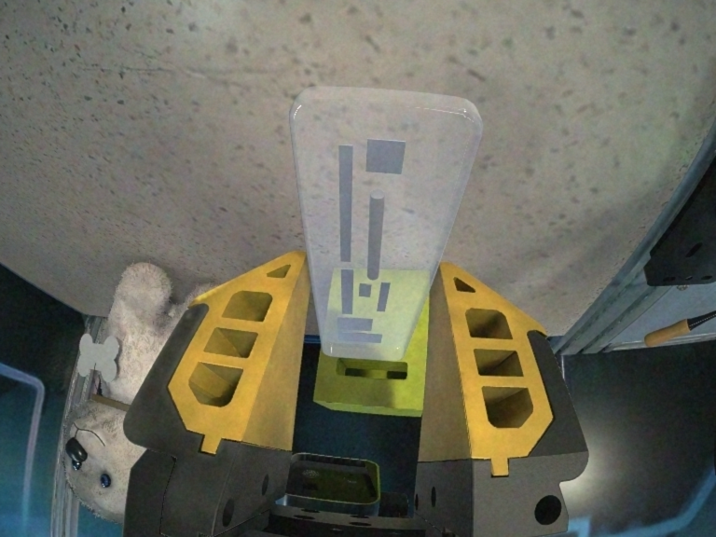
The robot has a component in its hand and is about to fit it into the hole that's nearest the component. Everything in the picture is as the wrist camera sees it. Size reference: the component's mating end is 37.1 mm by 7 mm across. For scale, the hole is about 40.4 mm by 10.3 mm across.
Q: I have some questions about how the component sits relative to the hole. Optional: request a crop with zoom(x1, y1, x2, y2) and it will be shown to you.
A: zoom(80, 70, 450, 440)
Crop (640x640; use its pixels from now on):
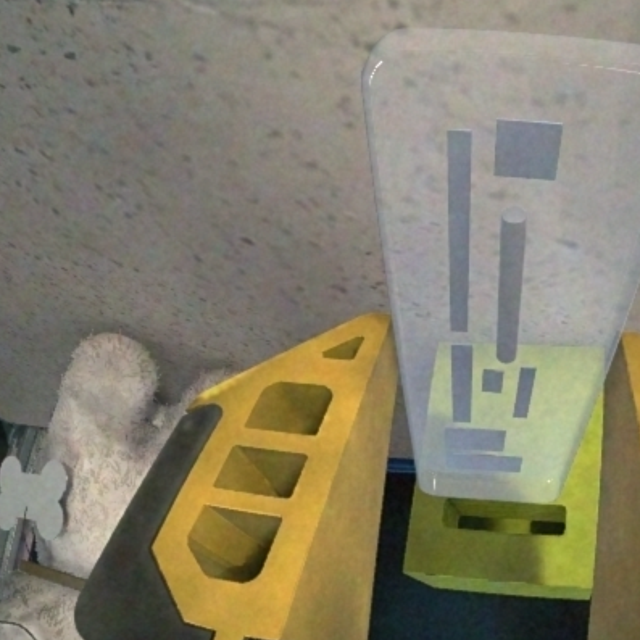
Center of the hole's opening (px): (503, 516)
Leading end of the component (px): (489, 489)
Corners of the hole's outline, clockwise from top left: (444, 497), (567, 505), (565, 536), (440, 527)
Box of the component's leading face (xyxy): [424, 472, 552, 505]
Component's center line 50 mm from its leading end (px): (498, 397)
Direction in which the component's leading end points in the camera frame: [-0.02, 0.57, 0.82]
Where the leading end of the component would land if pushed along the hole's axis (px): (503, 517)

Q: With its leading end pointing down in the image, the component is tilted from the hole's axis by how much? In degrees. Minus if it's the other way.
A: 6

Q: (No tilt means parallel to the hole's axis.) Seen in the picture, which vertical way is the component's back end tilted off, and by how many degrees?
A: Up, 6°

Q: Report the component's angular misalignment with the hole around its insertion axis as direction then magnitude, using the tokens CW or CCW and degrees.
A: CCW 3

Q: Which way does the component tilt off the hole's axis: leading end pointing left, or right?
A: Left

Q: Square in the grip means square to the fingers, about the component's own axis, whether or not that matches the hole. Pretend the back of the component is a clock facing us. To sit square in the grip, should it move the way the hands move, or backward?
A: It should move the way the hands move, 2°.

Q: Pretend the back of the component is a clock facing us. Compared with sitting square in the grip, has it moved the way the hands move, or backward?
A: It has moved backward, 2°.
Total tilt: 11°
